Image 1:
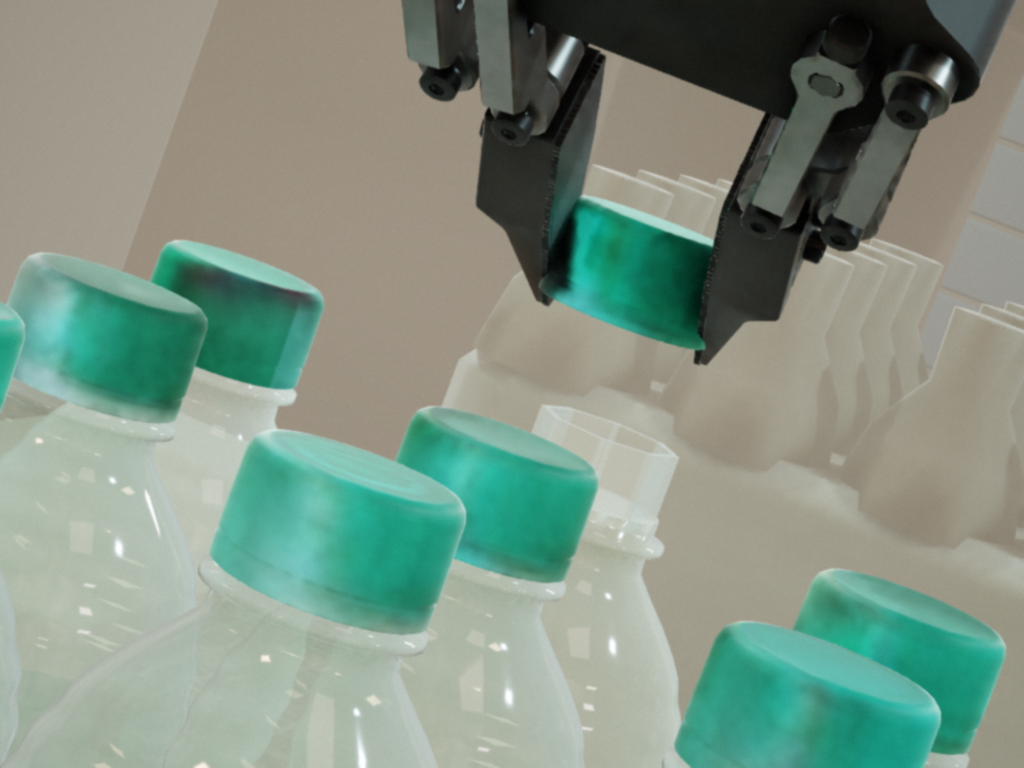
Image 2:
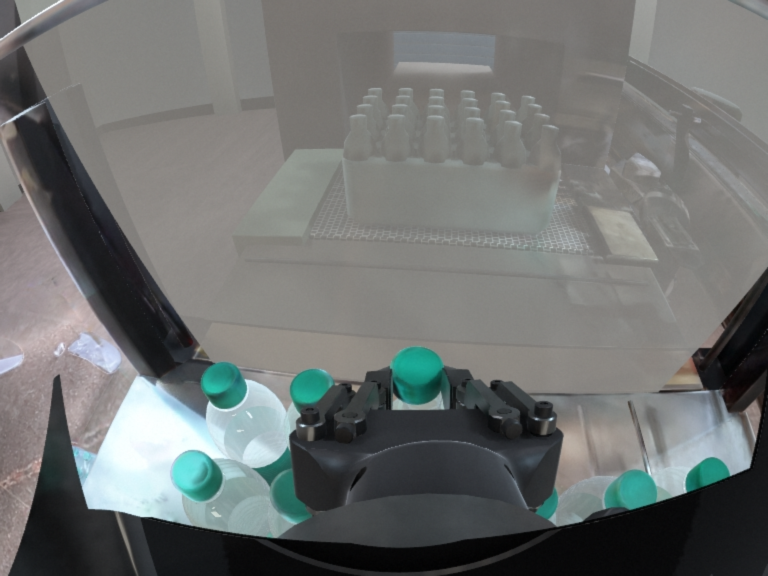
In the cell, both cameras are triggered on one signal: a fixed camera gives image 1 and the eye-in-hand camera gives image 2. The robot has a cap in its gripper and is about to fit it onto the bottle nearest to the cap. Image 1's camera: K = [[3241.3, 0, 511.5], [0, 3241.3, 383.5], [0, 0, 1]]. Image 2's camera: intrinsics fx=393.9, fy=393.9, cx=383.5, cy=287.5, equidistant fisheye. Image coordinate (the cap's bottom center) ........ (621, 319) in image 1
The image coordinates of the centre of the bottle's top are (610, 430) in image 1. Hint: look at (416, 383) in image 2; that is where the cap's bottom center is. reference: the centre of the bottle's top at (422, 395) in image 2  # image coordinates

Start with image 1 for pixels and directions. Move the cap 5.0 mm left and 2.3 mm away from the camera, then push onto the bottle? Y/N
No. That move goes the wrong way. Move the cap 5.0 mm right and 2.3 mm away from the camera. Then push it straight on.
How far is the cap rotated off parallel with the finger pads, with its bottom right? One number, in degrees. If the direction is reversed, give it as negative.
0
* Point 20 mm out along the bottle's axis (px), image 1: (651, 323)
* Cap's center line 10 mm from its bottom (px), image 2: (416, 373)
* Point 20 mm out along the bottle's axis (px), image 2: (424, 378)
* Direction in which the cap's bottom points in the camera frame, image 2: [0.04, 0.74, 0.67]
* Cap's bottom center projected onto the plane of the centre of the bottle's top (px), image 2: (415, 399)
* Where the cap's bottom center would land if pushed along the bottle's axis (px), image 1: (582, 422)
